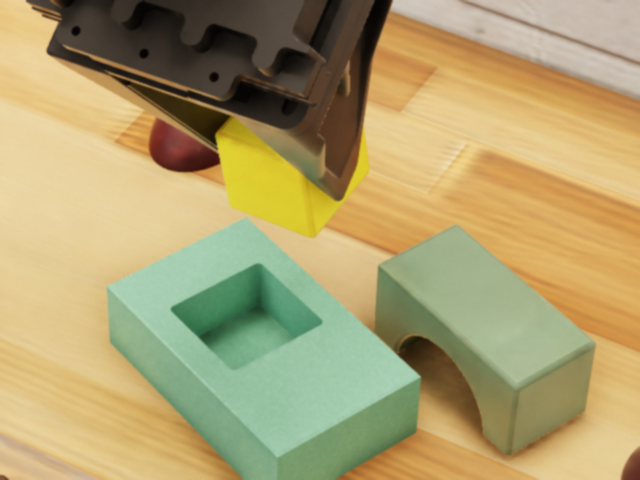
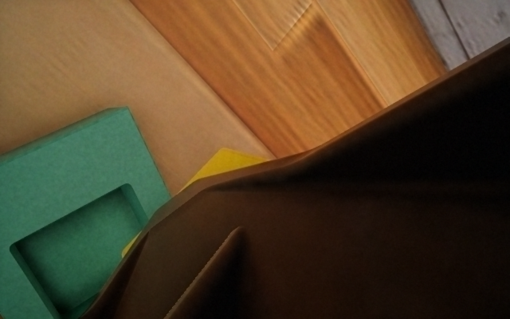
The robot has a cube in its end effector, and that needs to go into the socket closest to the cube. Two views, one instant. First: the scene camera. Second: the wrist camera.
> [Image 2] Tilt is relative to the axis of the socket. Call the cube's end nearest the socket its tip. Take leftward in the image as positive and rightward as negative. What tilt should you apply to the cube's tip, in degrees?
8°
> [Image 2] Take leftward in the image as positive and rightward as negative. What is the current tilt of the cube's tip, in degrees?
-8°
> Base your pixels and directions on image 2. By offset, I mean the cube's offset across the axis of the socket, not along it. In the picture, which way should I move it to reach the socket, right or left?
left
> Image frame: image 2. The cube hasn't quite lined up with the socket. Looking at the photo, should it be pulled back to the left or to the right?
It should be pulled back to the left.
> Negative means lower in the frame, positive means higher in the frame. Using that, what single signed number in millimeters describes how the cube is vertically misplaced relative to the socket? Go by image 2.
+12 mm
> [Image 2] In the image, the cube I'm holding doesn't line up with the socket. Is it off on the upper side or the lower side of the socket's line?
upper
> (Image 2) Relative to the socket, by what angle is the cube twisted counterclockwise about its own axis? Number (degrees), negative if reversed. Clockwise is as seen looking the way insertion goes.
+19
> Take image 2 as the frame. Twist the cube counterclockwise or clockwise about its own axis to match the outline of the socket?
Clockwise
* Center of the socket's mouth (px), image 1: (246, 315)
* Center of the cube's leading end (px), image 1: (300, 190)
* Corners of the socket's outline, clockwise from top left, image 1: (168, 308), (259, 261), (324, 322), (232, 371)
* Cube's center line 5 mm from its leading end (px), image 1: (298, 177)
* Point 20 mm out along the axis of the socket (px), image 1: (246, 264)
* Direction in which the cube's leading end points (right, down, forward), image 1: [0.11, 0.68, 0.72]
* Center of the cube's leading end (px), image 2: (217, 239)
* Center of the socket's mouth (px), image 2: (100, 260)
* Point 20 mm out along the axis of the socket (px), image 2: (119, 286)
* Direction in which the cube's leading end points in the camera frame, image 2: [-0.41, -0.12, 0.91]
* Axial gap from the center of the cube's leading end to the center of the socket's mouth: 34 mm
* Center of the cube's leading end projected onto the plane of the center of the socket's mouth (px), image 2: (163, 210)
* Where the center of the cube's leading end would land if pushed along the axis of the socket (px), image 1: (297, 278)
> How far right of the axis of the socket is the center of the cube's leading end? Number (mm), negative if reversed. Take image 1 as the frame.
+14
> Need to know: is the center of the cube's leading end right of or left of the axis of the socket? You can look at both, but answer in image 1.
Right
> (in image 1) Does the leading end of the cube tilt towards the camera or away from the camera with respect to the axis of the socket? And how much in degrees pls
3° away
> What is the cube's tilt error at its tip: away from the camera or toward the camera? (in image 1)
The tip is off by 3° away from the camera.
